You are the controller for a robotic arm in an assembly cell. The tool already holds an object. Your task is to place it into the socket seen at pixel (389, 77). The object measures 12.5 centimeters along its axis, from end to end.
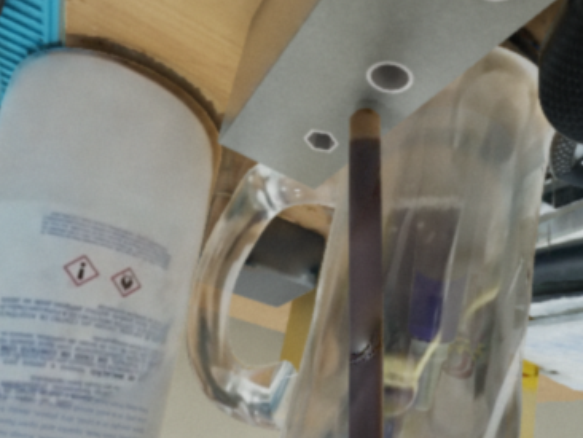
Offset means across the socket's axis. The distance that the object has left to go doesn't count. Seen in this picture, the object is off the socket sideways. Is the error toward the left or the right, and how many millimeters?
Toward the left, 4 mm
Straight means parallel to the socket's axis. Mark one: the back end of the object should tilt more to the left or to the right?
left
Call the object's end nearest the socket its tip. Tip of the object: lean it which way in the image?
Right
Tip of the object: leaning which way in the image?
Left
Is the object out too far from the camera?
Yes
